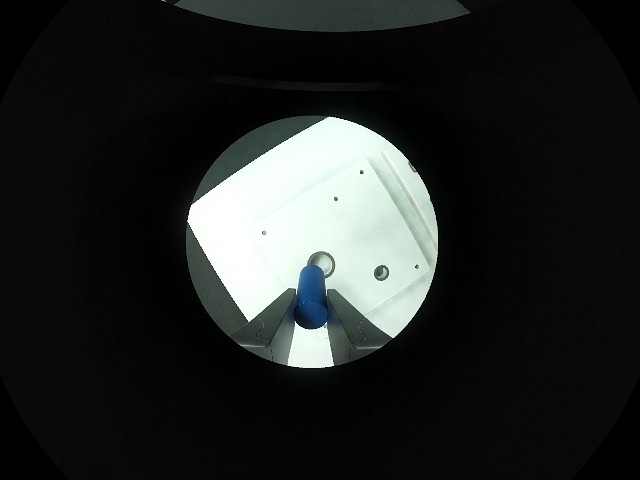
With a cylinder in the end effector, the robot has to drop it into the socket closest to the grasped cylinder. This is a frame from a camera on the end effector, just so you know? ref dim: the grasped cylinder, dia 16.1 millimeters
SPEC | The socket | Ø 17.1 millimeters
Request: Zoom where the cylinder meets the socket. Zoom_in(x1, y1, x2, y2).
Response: zoom_in(270, 250, 370, 350)
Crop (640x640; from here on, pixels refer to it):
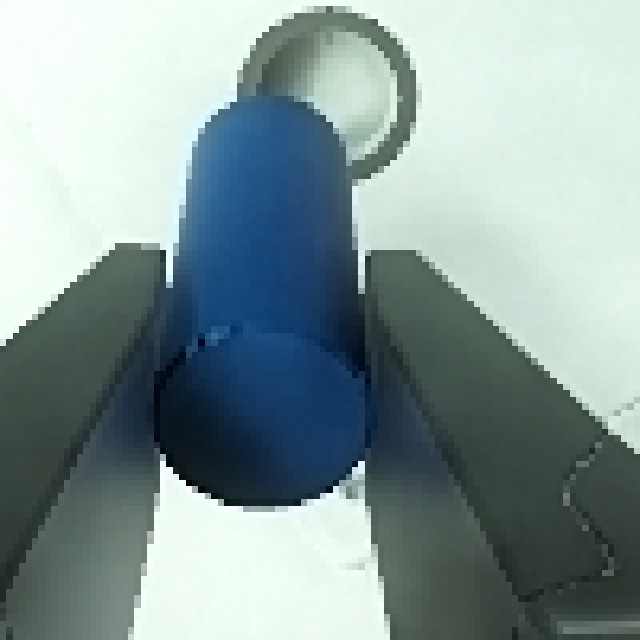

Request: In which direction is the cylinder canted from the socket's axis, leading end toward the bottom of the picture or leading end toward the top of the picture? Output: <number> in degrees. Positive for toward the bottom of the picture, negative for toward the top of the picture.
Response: -11

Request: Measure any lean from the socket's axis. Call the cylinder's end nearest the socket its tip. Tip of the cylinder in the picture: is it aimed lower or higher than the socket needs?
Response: higher

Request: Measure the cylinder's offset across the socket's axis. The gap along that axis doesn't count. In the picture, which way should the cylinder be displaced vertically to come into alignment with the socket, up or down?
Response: Up
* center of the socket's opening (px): [327, 98]
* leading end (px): [268, 167]
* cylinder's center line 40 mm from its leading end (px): [263, 361]
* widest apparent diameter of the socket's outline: 142 px
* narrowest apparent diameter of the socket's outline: 139 px
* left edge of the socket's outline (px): [256, 98]
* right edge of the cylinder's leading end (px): [348, 167]
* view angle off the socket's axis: 9°
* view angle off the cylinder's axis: 22°

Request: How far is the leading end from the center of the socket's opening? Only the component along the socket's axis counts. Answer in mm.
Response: Unclear from nearly end-on: about 18 to 38 mm. A side view would help.
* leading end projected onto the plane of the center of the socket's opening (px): [271, 117]
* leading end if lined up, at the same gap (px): [337, 144]
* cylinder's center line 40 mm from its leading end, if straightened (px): [264, 268]
